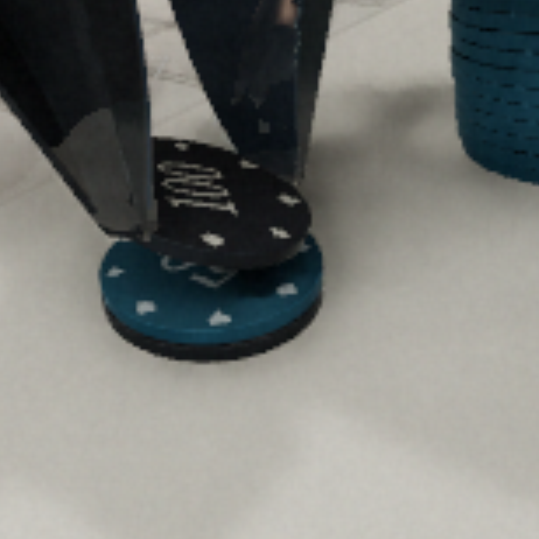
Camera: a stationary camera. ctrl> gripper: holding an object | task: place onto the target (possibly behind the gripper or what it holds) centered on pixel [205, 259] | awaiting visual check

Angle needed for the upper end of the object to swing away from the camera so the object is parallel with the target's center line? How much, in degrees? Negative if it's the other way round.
0

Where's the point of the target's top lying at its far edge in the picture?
(197, 205)

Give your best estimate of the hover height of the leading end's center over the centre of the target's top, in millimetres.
11.4 mm

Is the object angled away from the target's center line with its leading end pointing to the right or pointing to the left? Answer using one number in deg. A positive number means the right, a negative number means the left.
-20

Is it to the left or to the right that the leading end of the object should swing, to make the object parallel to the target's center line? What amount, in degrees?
right, 20 degrees

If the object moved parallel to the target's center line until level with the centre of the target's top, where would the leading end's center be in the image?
(199, 256)

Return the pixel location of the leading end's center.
(191, 201)

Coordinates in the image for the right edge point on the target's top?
(321, 247)

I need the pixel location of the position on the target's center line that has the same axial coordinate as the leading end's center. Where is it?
(198, 204)

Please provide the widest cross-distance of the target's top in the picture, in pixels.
223 px

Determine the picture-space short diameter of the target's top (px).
125 px
